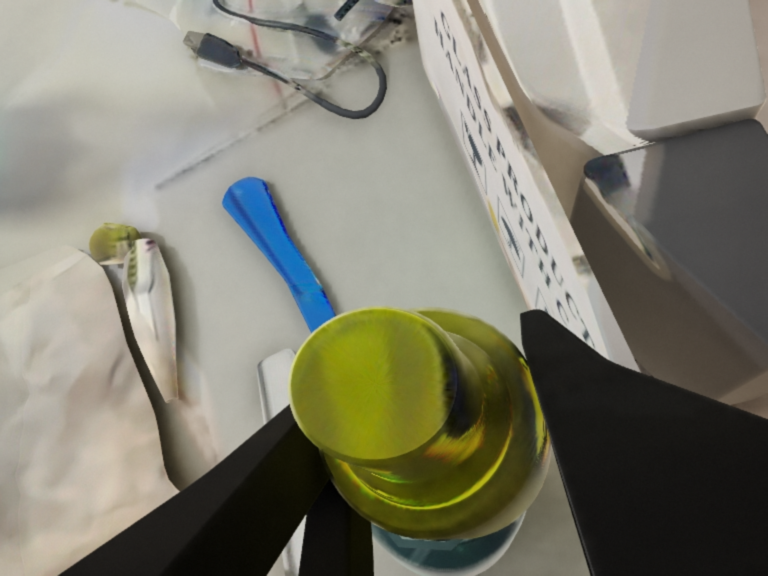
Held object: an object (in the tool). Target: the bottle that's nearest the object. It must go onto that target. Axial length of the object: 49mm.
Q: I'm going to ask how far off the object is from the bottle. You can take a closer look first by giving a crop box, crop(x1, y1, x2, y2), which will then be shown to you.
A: crop(280, 206, 650, 576)
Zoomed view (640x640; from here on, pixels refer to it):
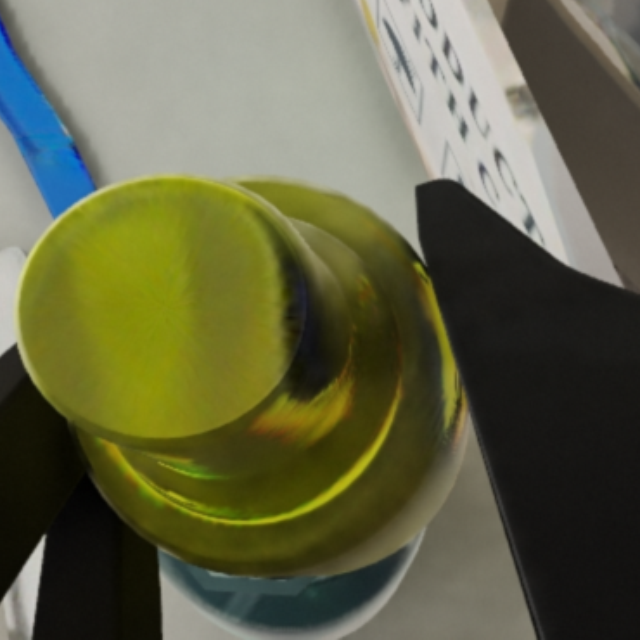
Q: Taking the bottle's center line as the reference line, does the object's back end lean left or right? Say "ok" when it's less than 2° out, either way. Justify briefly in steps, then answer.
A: Bottom at (301, 401)
30 mm back along its center line: (230, 356)
If it were straight, that would be at (294, 347)
The difference has a component of 64.5 px left
At about 15.13 px/mm, that's 64.5 / 15.13 = 4.3 mm
Its back end leans asin(4.3 / 30) = 8° that way, so its bottom points right
Answer: left
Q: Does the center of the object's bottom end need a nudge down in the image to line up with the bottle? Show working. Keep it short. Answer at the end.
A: Bottom at (301, 401), bottle at (256, 481)
Gap along the axis ≈ 26.3 mm
Pushed straight on, it lands at (305, 431)
Its miss has a component of 49.3 px up in the image
Scale that way ≈ 9.9 px/mm
Offset = 49.3 / 9.9 = 5.0 mm
Answer: yes
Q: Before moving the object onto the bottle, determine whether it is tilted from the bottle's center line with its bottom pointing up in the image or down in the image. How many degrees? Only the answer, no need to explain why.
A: up, 1°
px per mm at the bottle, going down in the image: 10.0
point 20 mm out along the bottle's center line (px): (246, 466)
